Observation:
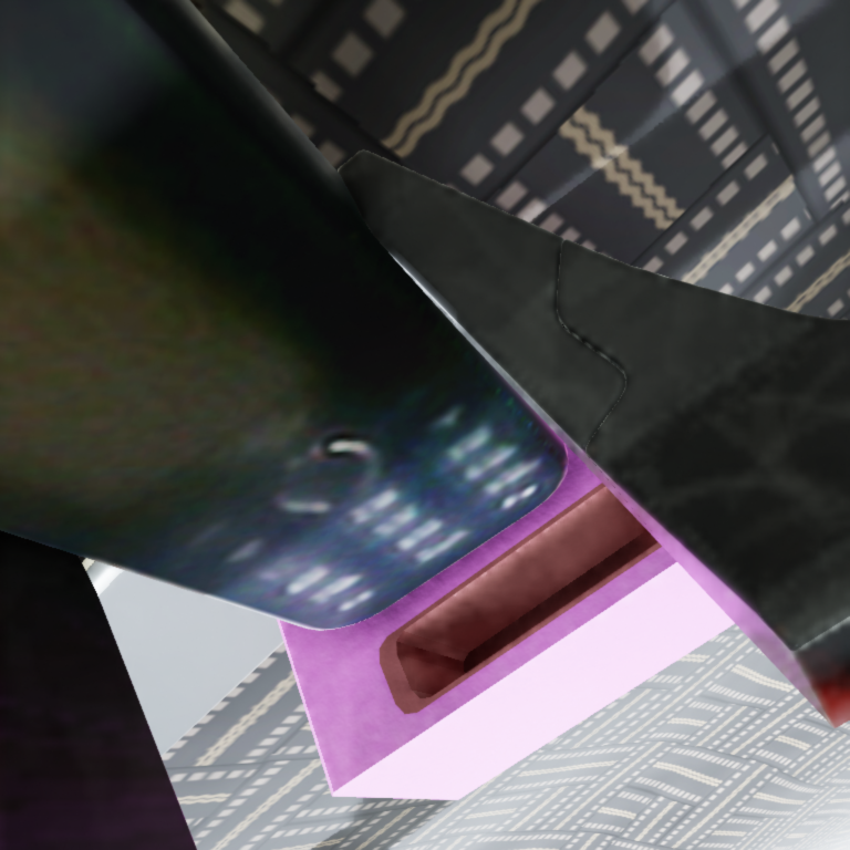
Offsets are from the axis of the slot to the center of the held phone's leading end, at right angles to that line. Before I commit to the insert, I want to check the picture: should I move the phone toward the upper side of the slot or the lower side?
Move it toward the lower side in the picture.

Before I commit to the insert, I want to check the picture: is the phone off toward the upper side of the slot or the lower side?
It's off toward the upper side in the picture.

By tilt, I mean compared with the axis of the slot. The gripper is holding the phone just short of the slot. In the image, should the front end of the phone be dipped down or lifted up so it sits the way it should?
up

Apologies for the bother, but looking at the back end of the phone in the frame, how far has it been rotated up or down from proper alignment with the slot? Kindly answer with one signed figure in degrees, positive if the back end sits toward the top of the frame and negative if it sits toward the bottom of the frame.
+2°

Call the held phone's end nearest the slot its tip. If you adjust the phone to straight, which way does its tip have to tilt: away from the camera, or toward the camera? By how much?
Toward the camera, 3 degrees

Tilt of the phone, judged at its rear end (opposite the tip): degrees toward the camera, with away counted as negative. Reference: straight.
3°

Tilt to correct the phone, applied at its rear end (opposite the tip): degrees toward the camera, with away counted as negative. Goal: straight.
-3°

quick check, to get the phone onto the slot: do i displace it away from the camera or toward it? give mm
toward the camera, 17.4 mm

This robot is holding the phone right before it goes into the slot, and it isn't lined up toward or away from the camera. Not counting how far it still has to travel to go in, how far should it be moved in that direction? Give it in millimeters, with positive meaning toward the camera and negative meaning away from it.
+17.4 mm

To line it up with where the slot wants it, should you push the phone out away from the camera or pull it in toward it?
Pull in
